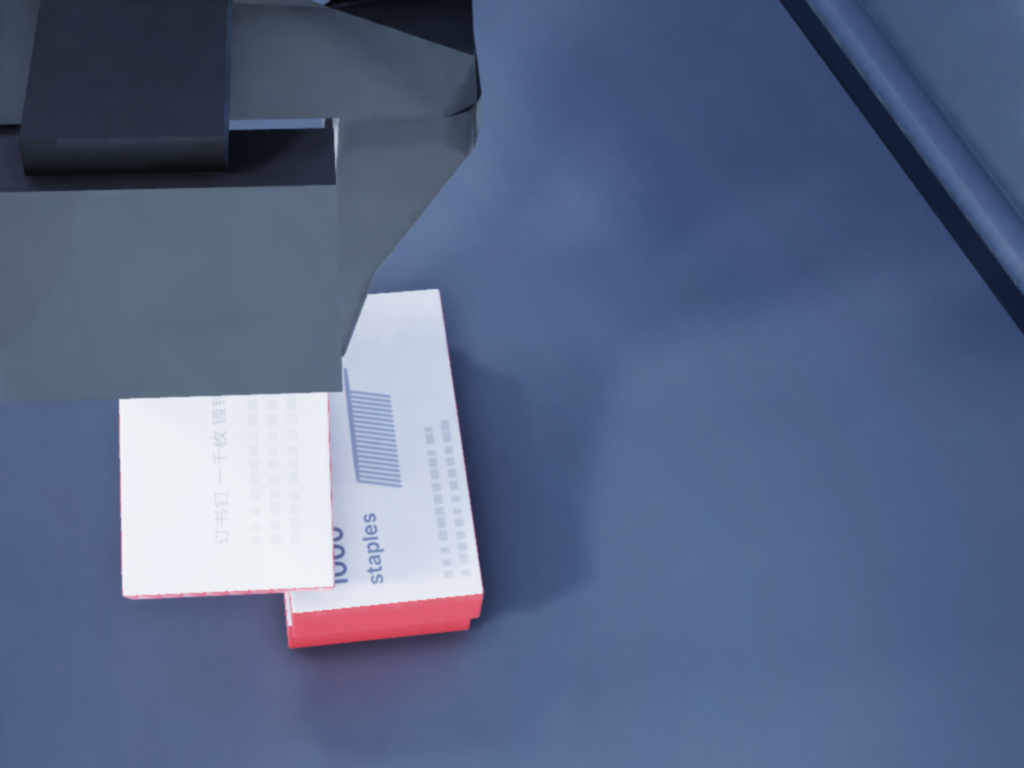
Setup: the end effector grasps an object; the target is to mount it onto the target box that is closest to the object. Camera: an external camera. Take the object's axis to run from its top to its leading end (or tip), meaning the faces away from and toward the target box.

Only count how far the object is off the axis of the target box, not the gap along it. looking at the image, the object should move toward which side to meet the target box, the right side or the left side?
the right side
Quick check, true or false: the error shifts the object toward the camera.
True
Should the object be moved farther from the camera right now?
Yes
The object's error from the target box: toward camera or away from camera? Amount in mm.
Toward camera, 4 mm.
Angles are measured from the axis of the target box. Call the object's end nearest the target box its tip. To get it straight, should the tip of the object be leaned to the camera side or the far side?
Lean it 19° to the camera side.
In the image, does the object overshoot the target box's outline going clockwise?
Yes.
